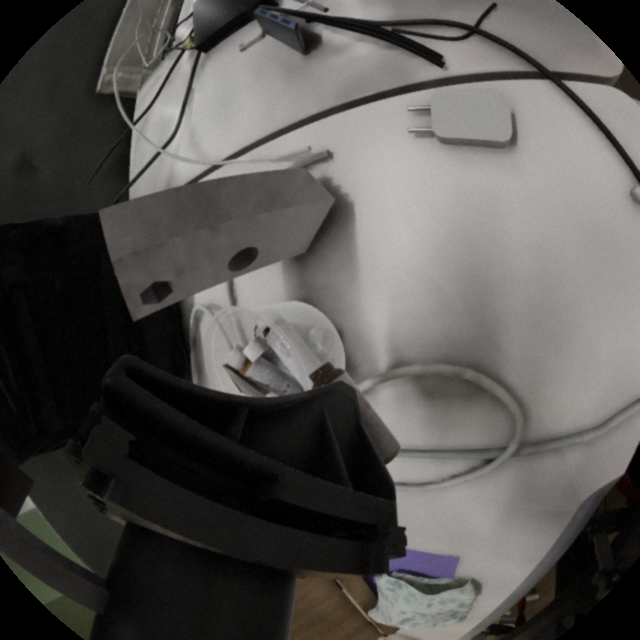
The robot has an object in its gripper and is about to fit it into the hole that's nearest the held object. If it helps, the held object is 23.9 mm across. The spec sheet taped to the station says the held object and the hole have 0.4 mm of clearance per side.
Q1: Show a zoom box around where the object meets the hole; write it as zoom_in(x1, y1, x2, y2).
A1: zoom_in(80, 170, 440, 530)
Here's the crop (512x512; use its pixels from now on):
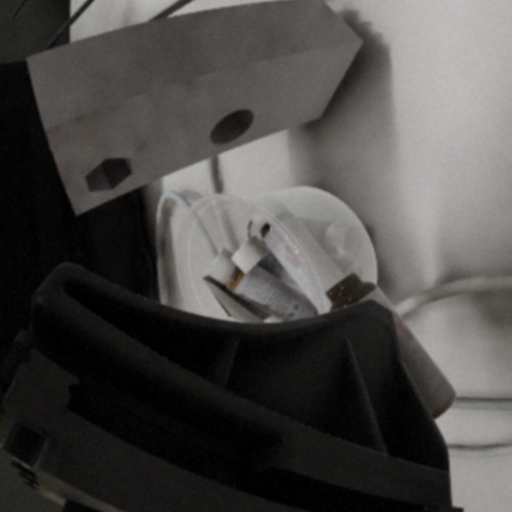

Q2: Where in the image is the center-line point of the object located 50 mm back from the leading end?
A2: x=409, y=375

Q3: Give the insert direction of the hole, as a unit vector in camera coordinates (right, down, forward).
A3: [-0.58, -0.80, 0.17]

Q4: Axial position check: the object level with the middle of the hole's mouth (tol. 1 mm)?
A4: no

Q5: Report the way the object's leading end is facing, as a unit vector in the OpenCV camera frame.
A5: [-0.59, -0.79, 0.20]

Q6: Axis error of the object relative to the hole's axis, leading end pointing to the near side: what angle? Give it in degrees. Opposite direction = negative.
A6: -1.8

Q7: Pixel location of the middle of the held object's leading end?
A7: x=340, y=282

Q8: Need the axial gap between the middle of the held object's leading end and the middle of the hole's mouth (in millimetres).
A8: 90.2 mm

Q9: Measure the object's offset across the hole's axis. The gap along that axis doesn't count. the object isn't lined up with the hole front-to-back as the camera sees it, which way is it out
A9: forward, toward the camera

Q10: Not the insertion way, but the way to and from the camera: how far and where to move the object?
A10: 2.7 mm farther from the camera

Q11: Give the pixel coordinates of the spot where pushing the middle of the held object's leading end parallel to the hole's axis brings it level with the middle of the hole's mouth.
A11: x=231, y=125

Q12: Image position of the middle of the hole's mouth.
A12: x=232, y=127

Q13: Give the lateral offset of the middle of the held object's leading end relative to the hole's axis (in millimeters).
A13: 2.7 mm
